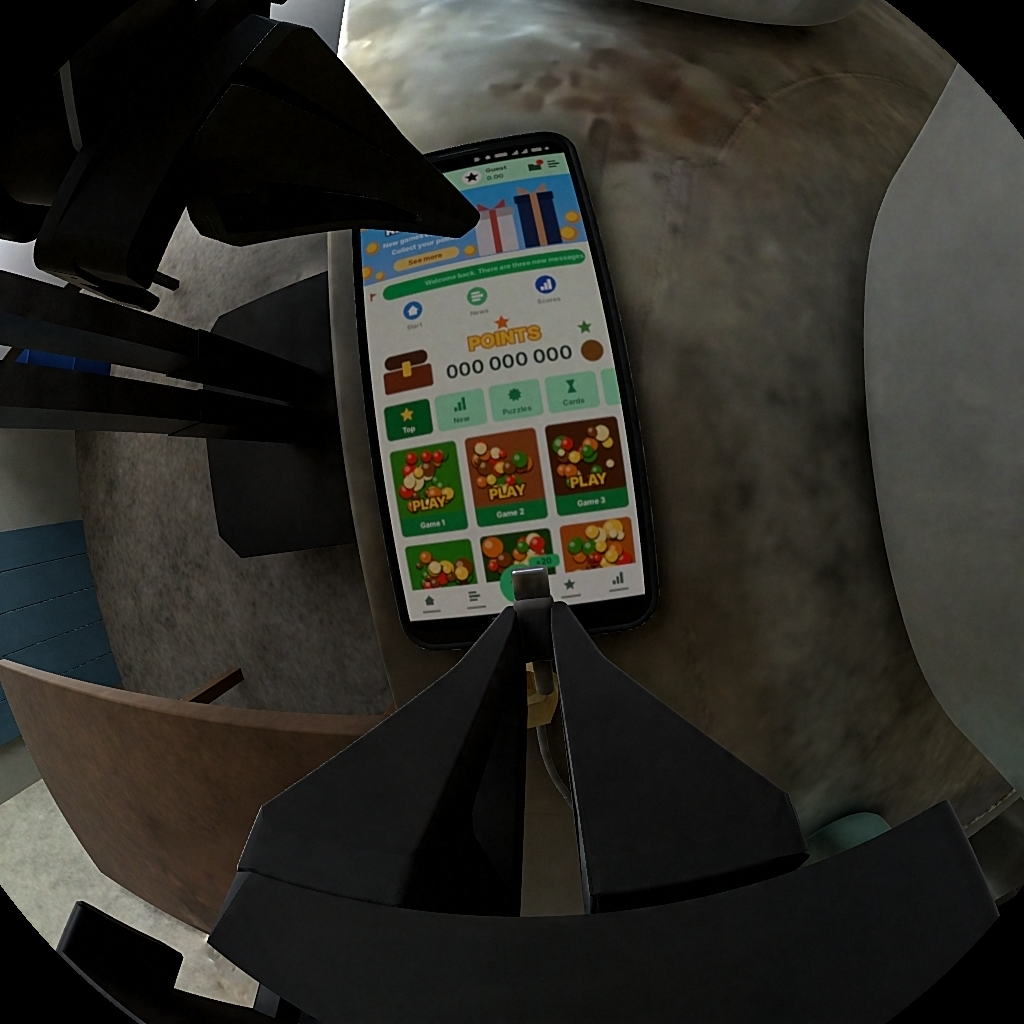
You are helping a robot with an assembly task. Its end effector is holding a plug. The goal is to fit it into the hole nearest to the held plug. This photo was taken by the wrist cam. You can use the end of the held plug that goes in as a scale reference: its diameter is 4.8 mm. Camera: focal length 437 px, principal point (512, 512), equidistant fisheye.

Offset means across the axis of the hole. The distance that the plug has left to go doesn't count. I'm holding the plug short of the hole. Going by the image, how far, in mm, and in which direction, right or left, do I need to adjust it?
4.8 mm, left

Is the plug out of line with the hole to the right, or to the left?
right

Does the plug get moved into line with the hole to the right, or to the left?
left

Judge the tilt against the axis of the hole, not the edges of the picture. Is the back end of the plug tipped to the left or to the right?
right

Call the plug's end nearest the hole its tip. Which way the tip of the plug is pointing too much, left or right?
It points too much to the left.

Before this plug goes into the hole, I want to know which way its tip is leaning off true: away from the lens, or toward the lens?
Toward the lens

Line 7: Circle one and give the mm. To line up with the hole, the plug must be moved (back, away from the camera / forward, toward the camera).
Back, away from the camera, 4.7 mm

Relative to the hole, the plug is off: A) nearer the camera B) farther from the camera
A
